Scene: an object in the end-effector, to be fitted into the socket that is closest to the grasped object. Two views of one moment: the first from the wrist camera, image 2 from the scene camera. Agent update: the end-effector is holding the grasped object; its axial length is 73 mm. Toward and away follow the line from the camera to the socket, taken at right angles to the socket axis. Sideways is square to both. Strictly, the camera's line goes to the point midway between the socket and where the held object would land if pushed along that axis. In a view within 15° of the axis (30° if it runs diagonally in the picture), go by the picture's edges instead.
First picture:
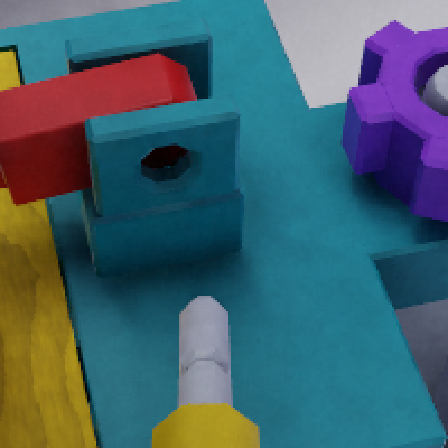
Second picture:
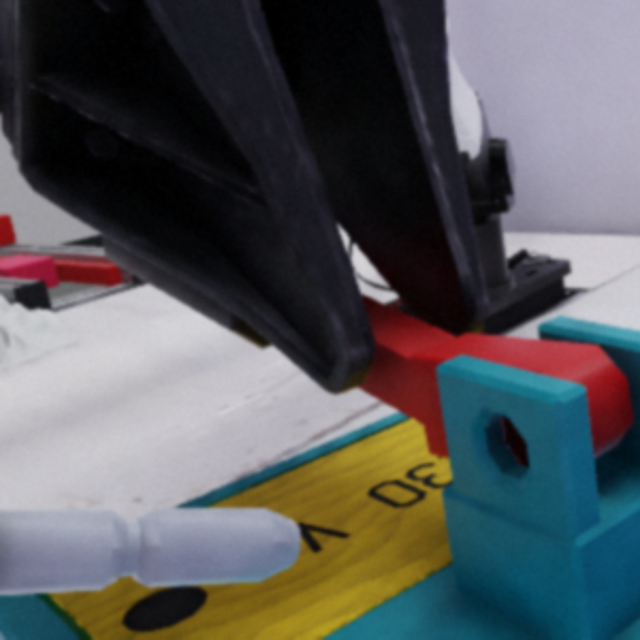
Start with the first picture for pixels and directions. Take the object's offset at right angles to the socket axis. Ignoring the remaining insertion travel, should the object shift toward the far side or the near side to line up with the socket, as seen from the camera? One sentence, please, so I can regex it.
It should shift toward the far side.
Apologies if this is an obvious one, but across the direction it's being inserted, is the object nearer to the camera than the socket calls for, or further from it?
nearer
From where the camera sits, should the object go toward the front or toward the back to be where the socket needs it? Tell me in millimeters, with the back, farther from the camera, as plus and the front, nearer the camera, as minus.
+1 mm
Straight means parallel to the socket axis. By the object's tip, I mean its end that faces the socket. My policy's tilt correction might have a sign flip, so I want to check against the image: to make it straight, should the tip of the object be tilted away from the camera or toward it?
The tip should be tilted toward the camera.
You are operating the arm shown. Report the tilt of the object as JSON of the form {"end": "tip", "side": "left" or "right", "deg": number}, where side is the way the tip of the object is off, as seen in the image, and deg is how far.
{"end": "tip", "side": "right", "deg": 8}
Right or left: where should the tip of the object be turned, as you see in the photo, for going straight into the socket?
left
